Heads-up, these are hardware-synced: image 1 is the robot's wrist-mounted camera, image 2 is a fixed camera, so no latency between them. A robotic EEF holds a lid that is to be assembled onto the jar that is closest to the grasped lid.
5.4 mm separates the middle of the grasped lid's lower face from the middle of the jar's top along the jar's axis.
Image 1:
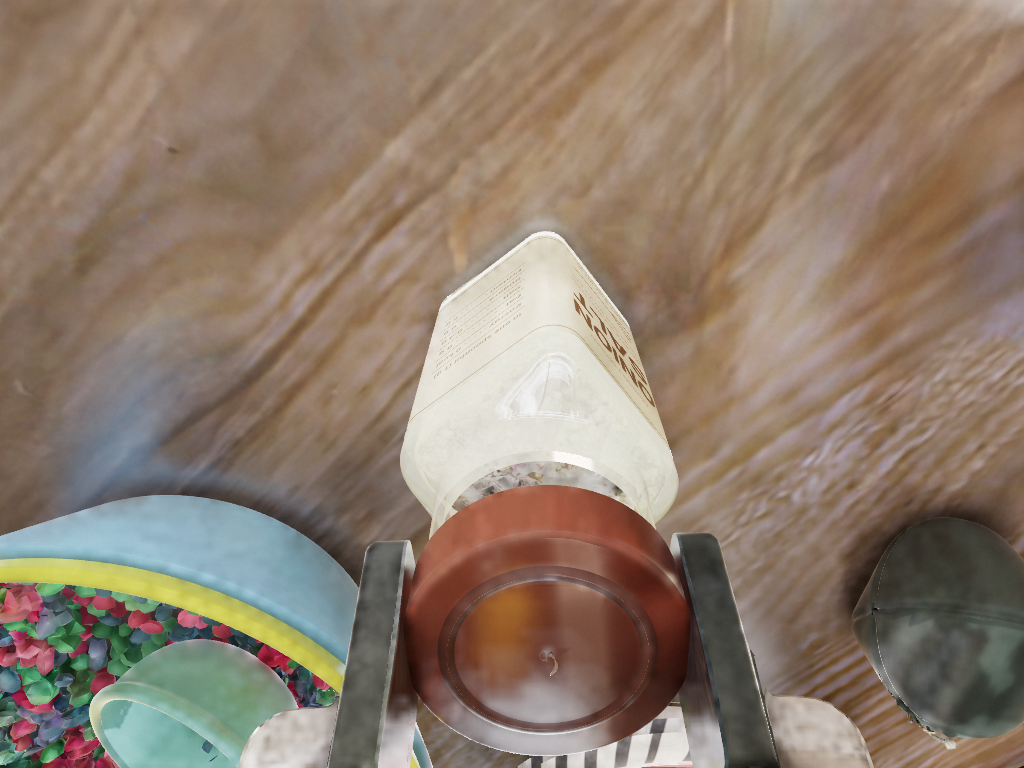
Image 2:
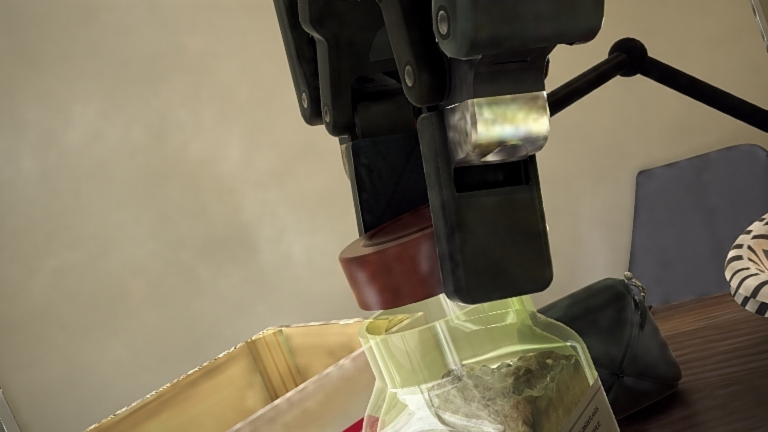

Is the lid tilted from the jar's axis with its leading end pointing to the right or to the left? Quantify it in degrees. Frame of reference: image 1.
0°
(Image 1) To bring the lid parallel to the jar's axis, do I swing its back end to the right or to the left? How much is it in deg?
0°
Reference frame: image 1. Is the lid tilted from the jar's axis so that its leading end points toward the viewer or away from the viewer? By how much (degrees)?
away, 1°
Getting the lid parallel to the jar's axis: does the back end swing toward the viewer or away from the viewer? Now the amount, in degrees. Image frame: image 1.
away, 1°
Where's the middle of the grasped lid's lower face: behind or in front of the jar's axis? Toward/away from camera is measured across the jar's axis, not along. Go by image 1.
behind
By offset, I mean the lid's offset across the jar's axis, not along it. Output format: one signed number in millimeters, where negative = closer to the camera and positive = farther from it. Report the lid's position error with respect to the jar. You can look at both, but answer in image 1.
6.3
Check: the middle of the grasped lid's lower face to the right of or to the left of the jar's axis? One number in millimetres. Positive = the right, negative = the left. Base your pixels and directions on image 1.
0.1
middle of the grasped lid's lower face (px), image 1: (545,599)
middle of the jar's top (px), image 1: (542,548)
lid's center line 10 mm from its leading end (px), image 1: (546,643)
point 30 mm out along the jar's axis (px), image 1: (547,691)
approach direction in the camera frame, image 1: [0.01, -0.45, 0.90]
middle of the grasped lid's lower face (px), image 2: (452,266)
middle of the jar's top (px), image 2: (437,300)
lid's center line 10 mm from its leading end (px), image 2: (435,225)
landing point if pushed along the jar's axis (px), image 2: (461,288)
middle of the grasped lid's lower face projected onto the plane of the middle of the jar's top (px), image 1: (544,577)
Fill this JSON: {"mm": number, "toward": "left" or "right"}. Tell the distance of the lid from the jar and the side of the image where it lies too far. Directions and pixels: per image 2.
{"mm": 5.9, "toward": "right"}
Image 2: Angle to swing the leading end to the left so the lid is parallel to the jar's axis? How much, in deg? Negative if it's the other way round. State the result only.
1
